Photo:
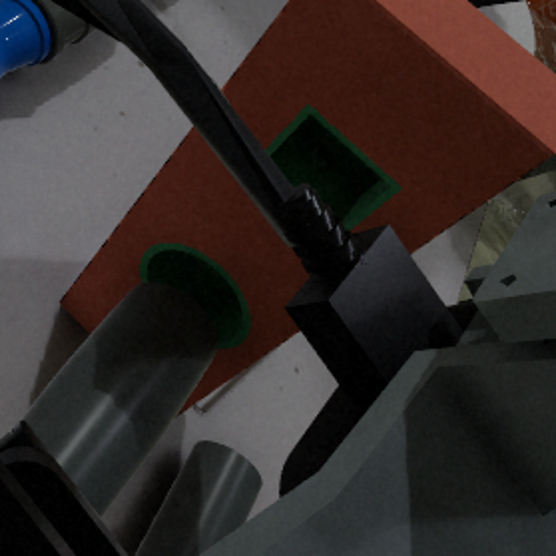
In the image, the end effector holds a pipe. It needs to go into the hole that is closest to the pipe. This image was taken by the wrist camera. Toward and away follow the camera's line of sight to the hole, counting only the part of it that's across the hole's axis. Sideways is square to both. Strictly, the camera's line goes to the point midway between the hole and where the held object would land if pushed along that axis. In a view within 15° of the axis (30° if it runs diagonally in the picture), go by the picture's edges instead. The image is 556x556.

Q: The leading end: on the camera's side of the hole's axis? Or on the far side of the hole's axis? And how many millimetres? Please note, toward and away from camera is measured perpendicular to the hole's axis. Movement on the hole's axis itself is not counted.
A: Far side, 6 mm

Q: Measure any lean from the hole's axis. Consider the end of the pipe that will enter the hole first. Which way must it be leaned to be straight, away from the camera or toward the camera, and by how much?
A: Toward the camera, 5.8°

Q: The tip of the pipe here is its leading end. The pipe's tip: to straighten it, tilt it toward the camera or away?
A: Toward, by 5.8°.

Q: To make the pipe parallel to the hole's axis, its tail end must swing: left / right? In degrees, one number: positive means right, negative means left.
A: -2.8

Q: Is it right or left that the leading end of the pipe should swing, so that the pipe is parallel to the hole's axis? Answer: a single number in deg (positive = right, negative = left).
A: 2.8
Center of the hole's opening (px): (192, 296)
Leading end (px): (170, 324)
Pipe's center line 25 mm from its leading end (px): (125, 383)
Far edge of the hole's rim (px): (171, 320)
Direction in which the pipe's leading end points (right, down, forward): [0.52, -0.46, 0.72]
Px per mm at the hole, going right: 3.5
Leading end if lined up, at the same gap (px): (177, 314)
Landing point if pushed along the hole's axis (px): (186, 307)
